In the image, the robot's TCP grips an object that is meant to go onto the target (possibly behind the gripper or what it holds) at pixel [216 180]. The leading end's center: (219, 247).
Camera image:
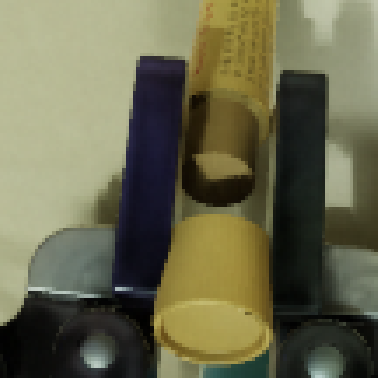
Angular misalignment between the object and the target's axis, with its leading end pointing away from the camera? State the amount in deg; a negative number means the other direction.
-2
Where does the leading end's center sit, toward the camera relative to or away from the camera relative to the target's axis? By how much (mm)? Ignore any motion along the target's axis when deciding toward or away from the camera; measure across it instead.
0 mm
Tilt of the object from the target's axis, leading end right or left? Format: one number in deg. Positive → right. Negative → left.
-1
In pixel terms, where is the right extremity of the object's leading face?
(274, 252)
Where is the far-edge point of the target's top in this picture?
(213, 206)
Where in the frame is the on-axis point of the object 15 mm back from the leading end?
(212, 333)
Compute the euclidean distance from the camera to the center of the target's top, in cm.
13.7 cm
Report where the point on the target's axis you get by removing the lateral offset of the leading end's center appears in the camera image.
(208, 245)
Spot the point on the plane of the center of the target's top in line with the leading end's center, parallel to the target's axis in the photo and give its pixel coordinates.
(227, 182)
